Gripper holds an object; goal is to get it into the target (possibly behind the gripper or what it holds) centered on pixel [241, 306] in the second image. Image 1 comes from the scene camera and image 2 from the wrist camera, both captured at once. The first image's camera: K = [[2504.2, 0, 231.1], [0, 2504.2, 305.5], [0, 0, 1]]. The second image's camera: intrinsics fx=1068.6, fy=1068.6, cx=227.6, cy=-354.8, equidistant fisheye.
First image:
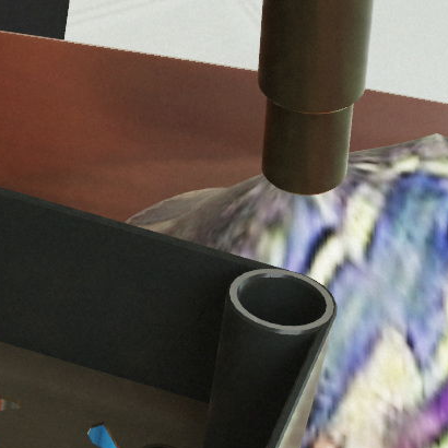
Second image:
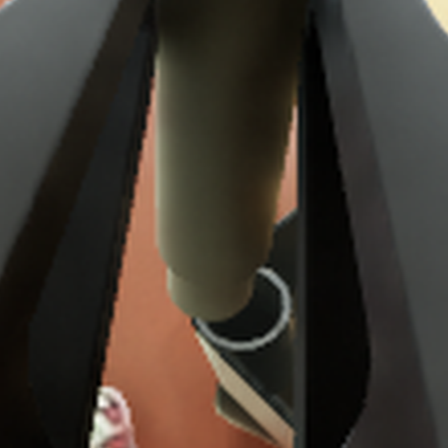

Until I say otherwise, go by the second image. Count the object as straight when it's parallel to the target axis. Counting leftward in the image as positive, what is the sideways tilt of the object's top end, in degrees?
-8°

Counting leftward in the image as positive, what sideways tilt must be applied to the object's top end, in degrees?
8°

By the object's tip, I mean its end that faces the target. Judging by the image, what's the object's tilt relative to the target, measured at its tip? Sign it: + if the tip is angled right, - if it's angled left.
-8°

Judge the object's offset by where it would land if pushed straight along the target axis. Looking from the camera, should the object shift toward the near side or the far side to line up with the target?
Far side

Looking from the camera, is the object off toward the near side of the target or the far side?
Near side

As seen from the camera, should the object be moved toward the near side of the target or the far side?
far

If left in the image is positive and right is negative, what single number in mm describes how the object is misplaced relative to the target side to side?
+4.2 mm

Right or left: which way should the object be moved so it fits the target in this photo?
right
